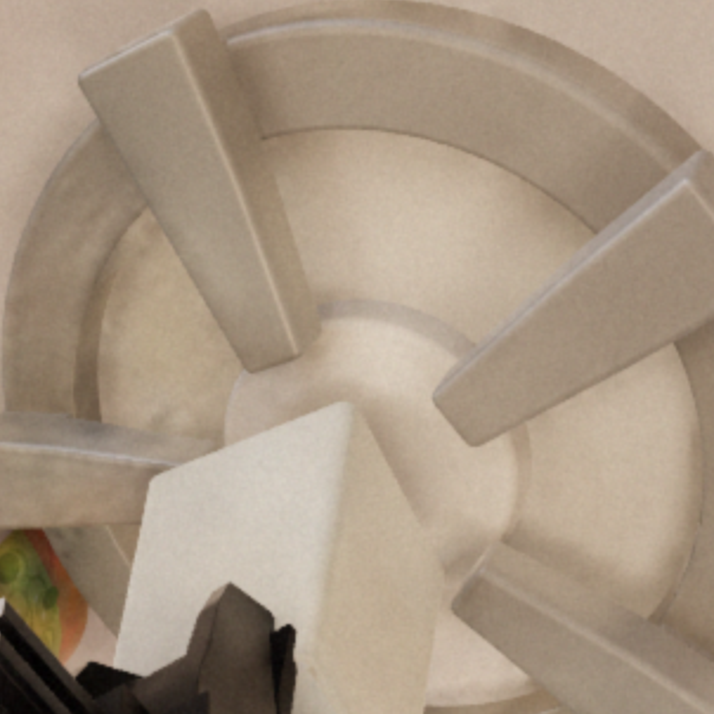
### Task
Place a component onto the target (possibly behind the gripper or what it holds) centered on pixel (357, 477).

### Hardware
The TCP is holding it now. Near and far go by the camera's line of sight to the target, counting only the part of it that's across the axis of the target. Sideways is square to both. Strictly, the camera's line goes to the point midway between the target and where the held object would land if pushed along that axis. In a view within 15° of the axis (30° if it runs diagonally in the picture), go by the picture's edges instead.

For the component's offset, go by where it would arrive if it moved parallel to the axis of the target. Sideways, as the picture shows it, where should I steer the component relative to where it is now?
Further right
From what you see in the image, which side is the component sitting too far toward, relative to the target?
The left
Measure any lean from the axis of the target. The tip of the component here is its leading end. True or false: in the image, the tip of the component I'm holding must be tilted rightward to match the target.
True
